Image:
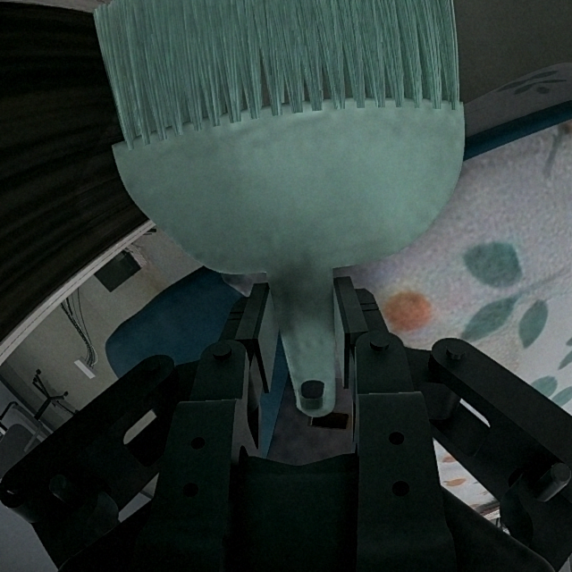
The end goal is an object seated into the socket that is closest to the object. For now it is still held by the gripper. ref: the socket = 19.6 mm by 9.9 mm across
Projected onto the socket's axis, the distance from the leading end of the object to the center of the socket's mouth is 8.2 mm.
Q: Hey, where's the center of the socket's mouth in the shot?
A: [330, 419]
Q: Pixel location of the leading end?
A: [317, 411]
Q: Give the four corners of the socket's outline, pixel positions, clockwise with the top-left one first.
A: [313, 410], [349, 413], [348, 429], [310, 425]
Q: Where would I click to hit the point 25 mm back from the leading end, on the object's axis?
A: [314, 378]
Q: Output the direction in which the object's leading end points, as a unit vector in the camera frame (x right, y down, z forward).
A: [0.13, 0.88, 0.46]
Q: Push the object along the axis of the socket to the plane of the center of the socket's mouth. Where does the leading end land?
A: [316, 420]
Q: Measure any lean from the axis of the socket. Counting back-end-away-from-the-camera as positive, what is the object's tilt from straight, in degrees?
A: 4 degrees
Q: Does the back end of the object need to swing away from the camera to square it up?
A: No
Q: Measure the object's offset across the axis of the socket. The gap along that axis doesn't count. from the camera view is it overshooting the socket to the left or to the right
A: to the left
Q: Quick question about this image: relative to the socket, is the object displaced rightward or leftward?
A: It's displaced leftward.
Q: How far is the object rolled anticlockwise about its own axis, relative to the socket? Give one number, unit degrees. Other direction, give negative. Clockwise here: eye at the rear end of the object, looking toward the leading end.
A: 7
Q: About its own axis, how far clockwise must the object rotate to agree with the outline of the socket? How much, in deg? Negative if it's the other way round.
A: 7
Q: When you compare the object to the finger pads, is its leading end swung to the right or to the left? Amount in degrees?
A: 1 degree right
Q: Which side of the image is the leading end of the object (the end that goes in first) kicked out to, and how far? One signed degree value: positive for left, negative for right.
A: -8°
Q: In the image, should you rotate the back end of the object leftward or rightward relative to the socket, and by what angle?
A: Rightward, 8°
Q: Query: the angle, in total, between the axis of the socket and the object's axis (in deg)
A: 9
